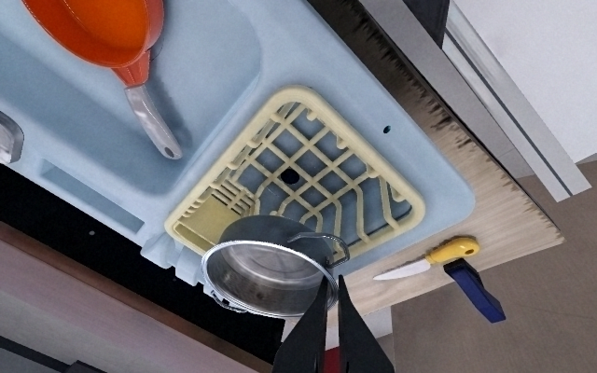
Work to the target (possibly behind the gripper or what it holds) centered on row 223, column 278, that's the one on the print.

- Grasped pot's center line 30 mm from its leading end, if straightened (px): [268, 283]
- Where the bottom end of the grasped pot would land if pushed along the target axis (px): [280, 242]
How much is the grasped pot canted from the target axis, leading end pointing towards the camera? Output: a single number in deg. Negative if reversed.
3
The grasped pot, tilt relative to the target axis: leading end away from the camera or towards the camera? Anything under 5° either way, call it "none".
none
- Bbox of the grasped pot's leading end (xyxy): [225, 213, 332, 281]
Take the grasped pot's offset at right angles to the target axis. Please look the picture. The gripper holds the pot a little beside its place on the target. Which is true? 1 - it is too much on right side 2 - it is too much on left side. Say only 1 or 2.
1
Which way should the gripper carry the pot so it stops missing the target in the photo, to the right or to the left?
It should carry it to the left.
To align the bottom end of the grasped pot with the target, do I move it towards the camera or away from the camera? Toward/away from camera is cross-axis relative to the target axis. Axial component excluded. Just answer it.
Towards
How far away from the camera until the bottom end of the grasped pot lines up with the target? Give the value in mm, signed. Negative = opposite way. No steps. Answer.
-21
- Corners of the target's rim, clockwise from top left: [293, 90], [424, 216], [270, 296], [166, 229]
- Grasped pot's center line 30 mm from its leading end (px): [268, 285]
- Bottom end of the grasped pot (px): [277, 251]
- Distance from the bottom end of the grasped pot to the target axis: 22 mm
